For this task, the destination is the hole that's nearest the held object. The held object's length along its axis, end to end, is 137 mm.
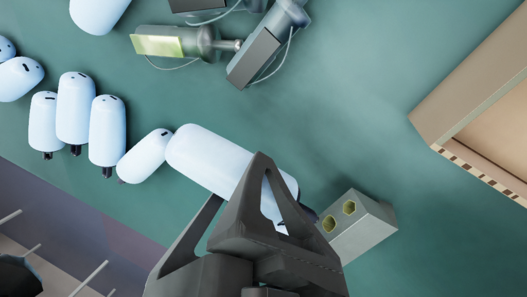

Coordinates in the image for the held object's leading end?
(317, 220)
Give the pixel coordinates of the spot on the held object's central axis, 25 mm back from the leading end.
(297, 209)
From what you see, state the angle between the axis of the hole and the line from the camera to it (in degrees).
43
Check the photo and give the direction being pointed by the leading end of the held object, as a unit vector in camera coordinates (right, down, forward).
[0.77, 0.51, 0.39]
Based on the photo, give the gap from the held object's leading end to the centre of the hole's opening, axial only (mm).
11.7
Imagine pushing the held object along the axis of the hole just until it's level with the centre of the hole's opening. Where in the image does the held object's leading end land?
(326, 224)
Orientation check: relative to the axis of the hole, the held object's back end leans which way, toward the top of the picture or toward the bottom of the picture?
Up
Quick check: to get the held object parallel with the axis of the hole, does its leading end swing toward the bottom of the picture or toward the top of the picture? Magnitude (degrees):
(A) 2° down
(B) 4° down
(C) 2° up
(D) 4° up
D
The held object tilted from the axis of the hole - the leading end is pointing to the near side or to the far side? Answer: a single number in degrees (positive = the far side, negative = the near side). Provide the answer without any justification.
0
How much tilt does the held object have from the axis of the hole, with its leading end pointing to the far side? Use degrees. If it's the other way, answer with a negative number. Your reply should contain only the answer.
0
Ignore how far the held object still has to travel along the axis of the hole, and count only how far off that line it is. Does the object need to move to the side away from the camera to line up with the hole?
No
